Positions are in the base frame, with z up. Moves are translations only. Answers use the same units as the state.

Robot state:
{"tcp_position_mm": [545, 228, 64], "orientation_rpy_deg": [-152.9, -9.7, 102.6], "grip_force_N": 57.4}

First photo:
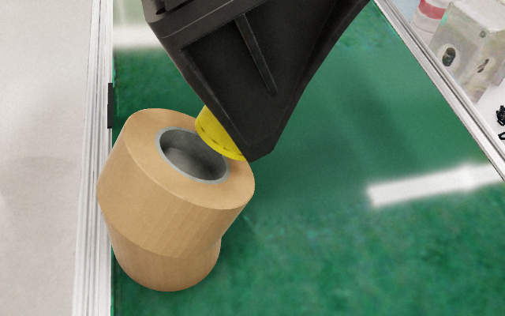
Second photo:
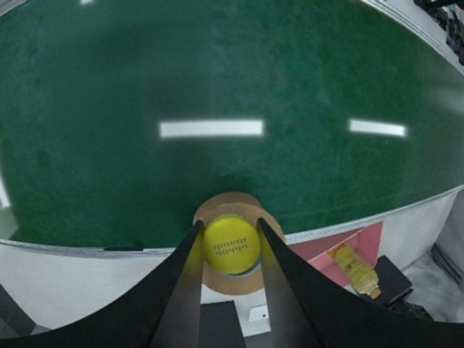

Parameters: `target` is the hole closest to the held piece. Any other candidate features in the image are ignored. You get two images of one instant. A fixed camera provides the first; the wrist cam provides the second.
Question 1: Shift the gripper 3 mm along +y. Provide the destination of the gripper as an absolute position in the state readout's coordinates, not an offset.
[545, 231, 64]
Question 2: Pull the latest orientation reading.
[-152.9, -9.7, 102.6]
